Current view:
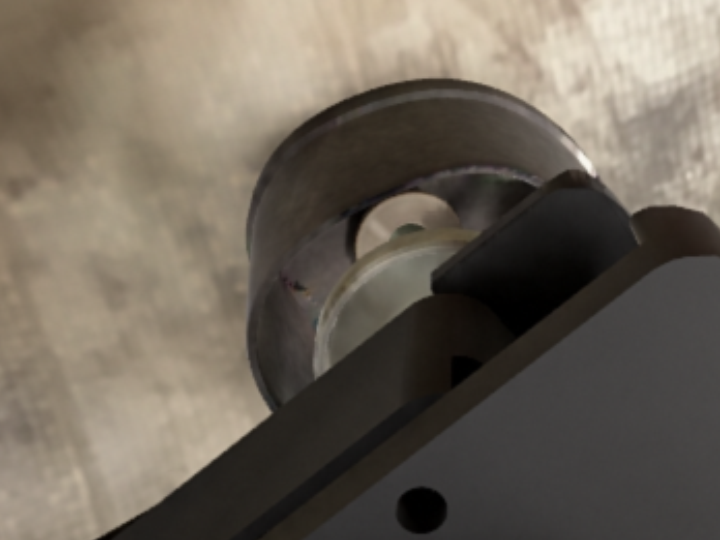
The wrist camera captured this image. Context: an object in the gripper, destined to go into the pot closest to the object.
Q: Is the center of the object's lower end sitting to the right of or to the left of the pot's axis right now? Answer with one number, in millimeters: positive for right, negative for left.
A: -0.3
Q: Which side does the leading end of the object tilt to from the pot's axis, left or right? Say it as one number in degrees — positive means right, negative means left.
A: 8.7
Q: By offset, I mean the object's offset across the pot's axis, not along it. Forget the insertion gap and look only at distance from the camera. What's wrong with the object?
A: Too close to the camera.
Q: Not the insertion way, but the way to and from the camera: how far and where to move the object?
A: 13.1 mm farther from the camera
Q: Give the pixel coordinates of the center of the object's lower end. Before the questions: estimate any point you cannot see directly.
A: (444, 345)
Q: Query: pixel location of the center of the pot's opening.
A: (446, 346)
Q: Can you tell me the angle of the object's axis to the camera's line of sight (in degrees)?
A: 30.3
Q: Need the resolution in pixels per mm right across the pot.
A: 5.3
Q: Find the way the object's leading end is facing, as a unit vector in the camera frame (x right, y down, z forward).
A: [-0.13, -0.32, 0.94]
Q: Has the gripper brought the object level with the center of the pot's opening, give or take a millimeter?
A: no
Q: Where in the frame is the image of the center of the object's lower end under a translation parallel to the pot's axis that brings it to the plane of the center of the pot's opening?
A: (422, 291)
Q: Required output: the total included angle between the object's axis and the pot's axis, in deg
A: 9.1
